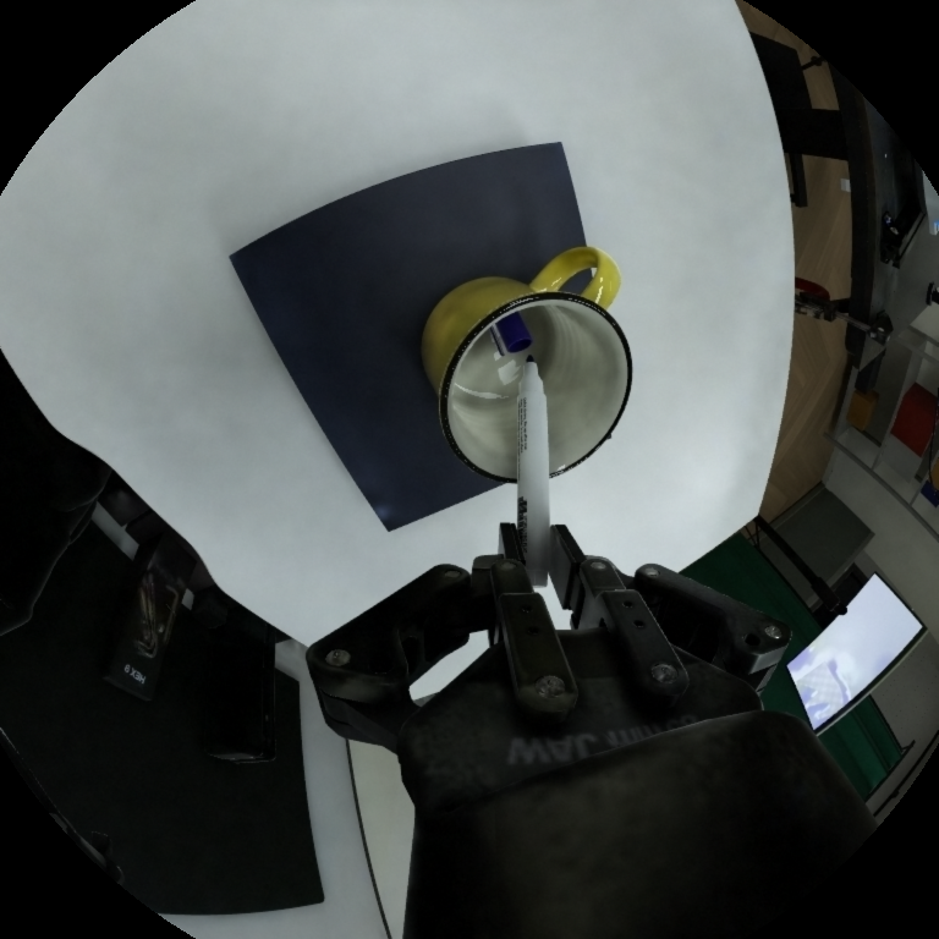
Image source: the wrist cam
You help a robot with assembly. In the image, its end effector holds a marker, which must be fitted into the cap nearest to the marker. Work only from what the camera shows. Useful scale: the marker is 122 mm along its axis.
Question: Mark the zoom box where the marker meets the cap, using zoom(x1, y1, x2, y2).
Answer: zoom(460, 300, 590, 430)
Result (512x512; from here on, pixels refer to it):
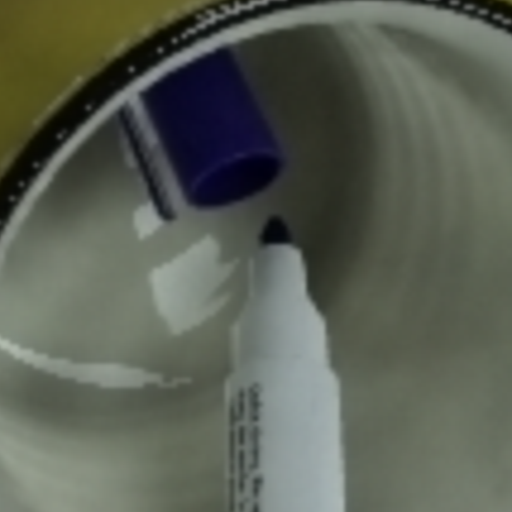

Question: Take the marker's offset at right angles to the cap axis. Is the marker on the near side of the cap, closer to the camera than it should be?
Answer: No

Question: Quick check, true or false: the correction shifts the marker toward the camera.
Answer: True

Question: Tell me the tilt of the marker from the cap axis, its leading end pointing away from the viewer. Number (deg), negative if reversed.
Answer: 19

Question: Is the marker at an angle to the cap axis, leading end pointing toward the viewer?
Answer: No

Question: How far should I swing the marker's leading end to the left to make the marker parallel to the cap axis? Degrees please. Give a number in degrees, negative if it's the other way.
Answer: 17

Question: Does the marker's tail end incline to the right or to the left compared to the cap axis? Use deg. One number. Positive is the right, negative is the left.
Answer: -17
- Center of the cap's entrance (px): (236, 180)
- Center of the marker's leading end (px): (274, 217)
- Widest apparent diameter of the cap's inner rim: 94 px
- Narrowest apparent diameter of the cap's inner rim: 38 px
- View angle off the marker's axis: 51 degrees
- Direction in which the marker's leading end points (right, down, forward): [0.05, -0.93, 0.37]
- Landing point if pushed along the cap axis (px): (259, 185)
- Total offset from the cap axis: 5.3 mm
